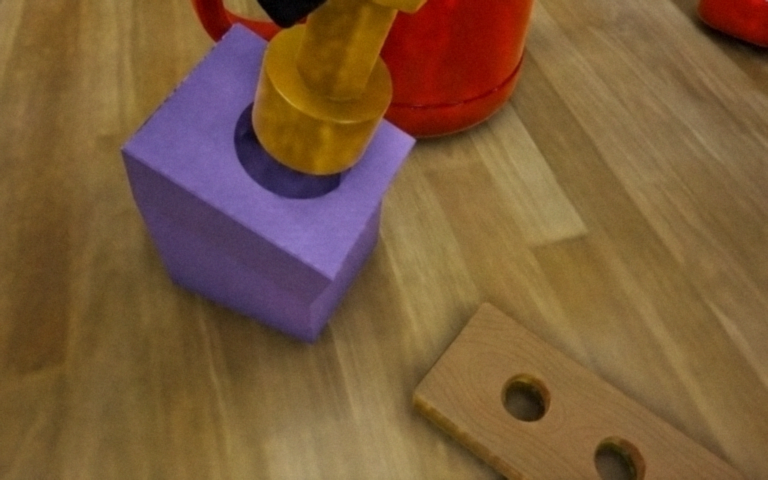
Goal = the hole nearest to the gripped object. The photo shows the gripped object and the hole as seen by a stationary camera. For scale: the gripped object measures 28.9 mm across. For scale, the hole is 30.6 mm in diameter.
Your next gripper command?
Swing the gripped object's rear end 9 degrees to the near side, pivoting on its leading end. Move the gripped object 2.1 mm left and 2.3 mm to the near side. Then guide it straight in.

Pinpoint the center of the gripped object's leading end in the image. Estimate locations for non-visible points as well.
(311, 127)

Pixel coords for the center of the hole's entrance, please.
(296, 143)

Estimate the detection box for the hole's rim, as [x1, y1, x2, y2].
[234, 91, 354, 199]

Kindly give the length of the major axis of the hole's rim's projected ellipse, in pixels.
123 px

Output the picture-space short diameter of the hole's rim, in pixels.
104 px

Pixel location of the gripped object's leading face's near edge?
(294, 171)

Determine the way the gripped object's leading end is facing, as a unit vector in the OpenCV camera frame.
[-0.33, 0.45, 0.83]

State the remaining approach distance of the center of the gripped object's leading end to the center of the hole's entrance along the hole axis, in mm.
6.4 mm

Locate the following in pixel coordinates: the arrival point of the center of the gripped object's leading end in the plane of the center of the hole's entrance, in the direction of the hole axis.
(306, 139)

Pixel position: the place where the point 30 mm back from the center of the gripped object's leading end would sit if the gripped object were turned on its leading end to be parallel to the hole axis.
(339, 52)

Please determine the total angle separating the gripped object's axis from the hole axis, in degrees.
9 degrees
